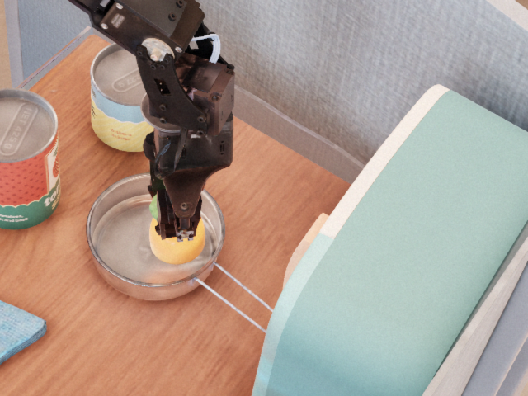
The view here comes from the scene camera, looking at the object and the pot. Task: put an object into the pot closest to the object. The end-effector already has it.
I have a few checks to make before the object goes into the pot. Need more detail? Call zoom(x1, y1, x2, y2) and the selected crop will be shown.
zoom(20, 80, 290, 350)
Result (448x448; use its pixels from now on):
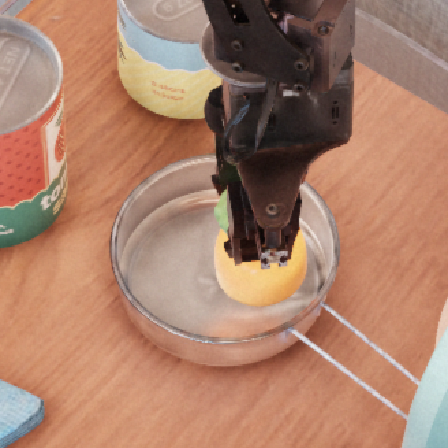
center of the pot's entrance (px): [225, 244]
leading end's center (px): [261, 270]
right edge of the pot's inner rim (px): [335, 251]
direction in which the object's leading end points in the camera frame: [-0.02, 0.60, 0.80]
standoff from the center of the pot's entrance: 5.8 mm
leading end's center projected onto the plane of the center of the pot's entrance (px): [260, 277]
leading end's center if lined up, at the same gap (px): [226, 236]
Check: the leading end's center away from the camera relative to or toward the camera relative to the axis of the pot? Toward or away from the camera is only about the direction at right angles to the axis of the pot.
toward
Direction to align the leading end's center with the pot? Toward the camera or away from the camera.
away
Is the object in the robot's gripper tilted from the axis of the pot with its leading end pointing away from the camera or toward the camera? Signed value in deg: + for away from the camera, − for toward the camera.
0
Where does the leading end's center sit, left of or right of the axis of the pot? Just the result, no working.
right
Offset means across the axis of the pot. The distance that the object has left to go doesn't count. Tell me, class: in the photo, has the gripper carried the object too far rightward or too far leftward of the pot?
It has carried it too far rightward.
